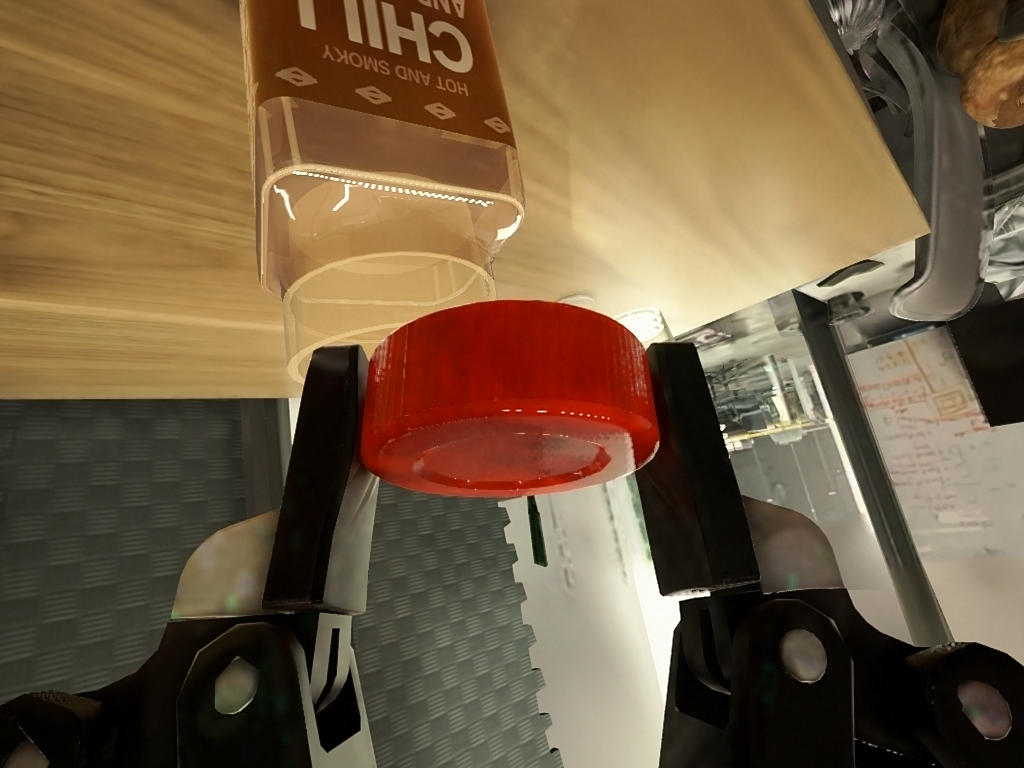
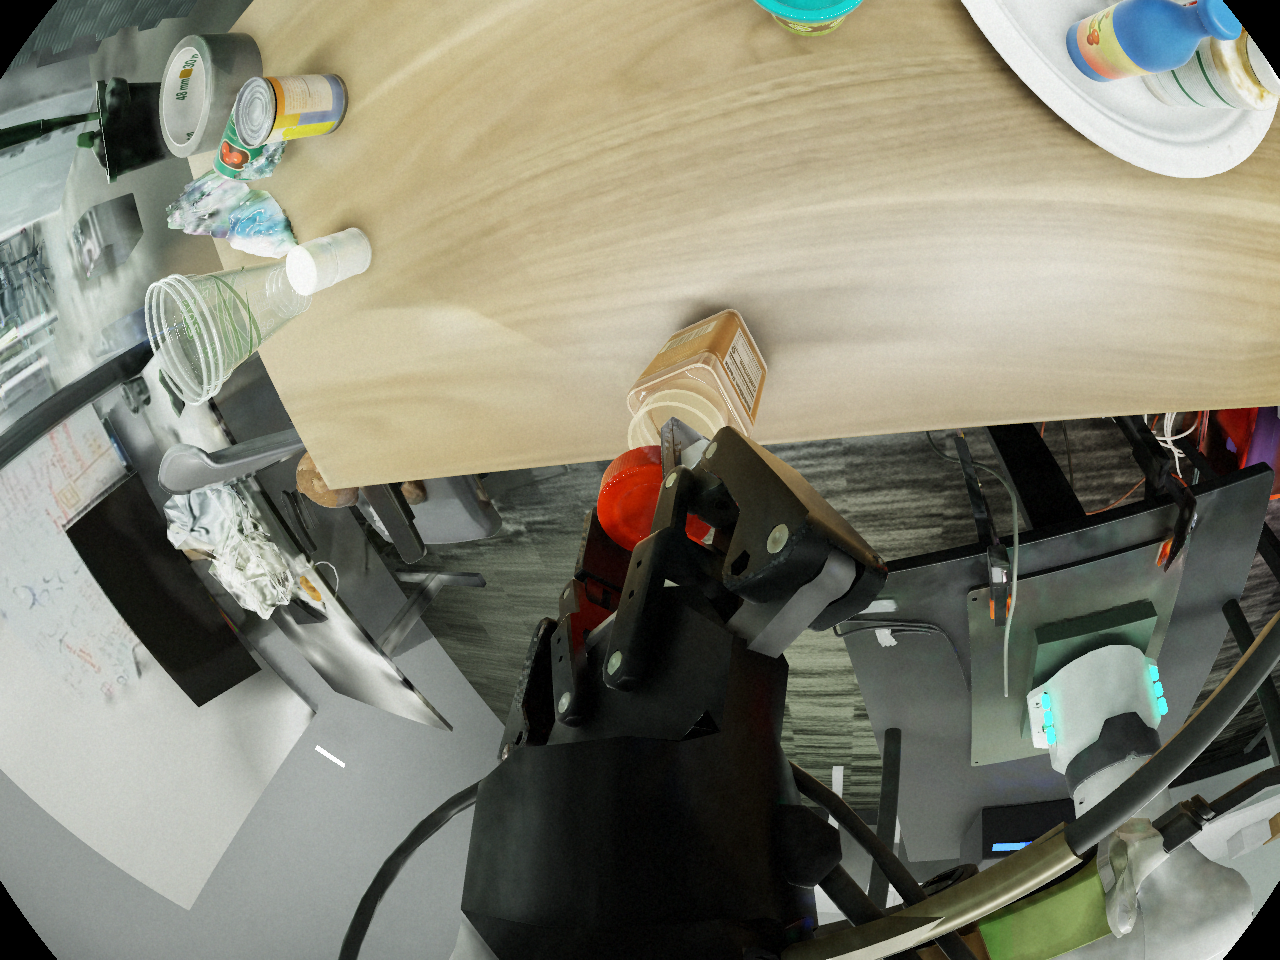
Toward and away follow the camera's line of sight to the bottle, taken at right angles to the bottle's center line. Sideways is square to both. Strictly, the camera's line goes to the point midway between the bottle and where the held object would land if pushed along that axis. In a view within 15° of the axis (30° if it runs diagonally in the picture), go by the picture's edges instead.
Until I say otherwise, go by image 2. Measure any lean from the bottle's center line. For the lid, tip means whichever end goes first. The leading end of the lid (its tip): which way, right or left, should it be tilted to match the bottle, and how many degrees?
Right, 13°
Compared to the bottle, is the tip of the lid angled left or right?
Left.
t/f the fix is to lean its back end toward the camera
false
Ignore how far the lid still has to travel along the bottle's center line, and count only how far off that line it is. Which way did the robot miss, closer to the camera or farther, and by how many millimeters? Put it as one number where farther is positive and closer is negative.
+18.0 mm
